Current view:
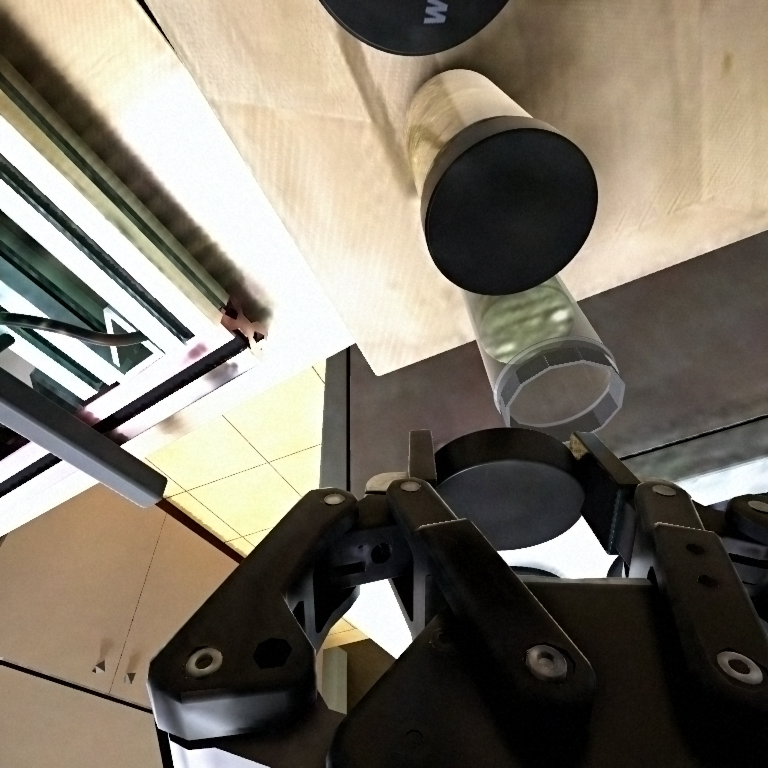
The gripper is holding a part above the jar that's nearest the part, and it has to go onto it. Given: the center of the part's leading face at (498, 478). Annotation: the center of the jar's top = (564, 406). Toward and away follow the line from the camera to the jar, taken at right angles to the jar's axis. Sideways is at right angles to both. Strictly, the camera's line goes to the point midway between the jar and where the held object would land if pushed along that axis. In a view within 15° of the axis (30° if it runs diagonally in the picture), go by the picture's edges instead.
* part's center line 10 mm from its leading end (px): (502, 503)
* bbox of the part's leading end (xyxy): [422, 426, 577, 520]
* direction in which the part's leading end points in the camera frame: [0.04, -0.67, 0.74]
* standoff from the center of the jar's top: 27.0 mm
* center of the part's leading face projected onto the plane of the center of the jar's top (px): (481, 420)

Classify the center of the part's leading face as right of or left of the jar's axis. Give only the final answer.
left

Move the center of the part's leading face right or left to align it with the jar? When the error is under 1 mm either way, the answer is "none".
right

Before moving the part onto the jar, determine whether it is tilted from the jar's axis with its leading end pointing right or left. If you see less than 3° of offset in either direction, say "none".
right
